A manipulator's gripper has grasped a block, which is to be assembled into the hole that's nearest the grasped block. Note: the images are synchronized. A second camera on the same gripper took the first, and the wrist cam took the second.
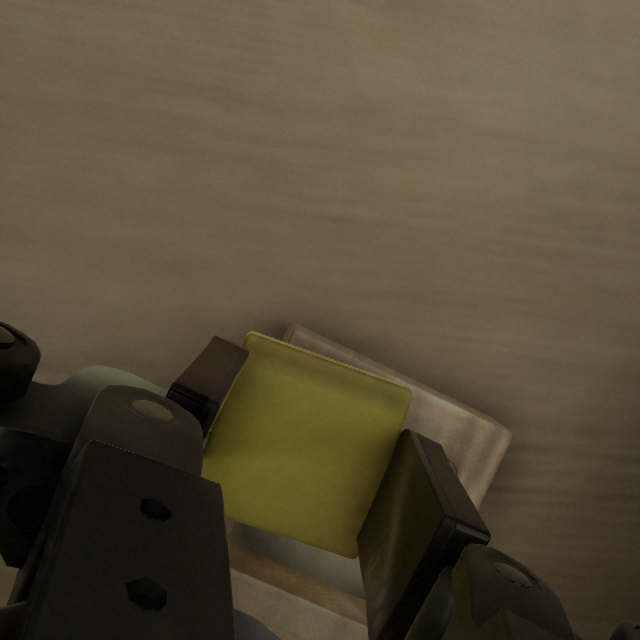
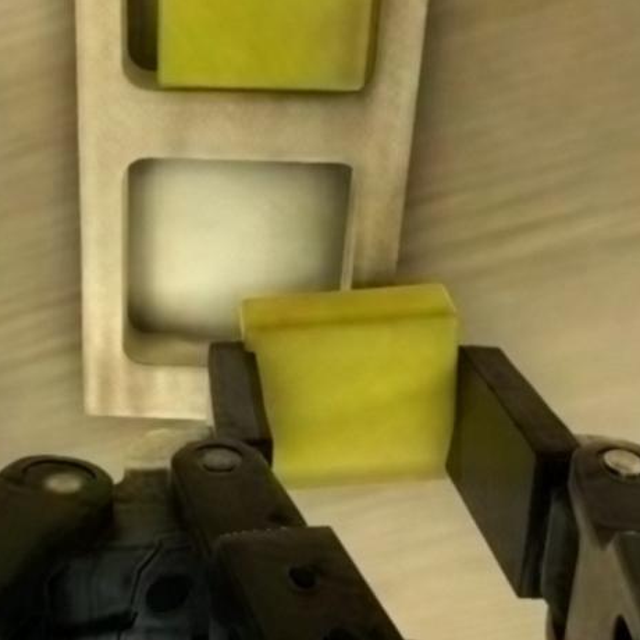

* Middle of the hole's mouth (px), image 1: (342, 513)
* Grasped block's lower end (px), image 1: (298, 434)
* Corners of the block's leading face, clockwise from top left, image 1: (248, 329), (403, 383), (349, 541), (189, 488)
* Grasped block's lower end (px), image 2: (342, 370)
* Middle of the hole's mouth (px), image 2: (237, 268)
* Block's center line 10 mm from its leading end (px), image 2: (351, 407)
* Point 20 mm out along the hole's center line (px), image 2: (239, 324)
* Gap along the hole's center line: 9.9 mm
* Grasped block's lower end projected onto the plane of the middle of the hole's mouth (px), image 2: (336, 341)
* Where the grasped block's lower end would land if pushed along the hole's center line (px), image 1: (295, 421)

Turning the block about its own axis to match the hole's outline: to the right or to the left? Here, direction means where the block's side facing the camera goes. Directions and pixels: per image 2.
Right

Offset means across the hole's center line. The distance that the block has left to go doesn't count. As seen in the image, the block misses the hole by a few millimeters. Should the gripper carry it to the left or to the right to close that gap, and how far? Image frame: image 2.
To the left, 15.2 mm

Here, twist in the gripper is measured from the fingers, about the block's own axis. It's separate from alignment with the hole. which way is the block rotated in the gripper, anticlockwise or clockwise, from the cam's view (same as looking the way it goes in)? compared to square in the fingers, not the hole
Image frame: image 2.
anticlockwise

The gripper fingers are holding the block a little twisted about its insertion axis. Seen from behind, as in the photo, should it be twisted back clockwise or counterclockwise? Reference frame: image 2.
Clockwise

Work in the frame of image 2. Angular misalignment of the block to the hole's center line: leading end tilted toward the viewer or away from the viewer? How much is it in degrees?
4.2 degrees toward

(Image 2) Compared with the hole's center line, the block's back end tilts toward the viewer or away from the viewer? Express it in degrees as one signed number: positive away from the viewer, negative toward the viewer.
4.2

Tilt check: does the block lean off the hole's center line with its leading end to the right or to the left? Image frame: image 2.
Left

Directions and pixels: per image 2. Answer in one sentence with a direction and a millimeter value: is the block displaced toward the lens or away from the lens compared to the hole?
It is displaced 16.4 mm away from the lens.

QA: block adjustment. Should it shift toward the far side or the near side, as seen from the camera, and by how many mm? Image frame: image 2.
Near side, 16.4 mm

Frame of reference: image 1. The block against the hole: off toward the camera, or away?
toward the camera
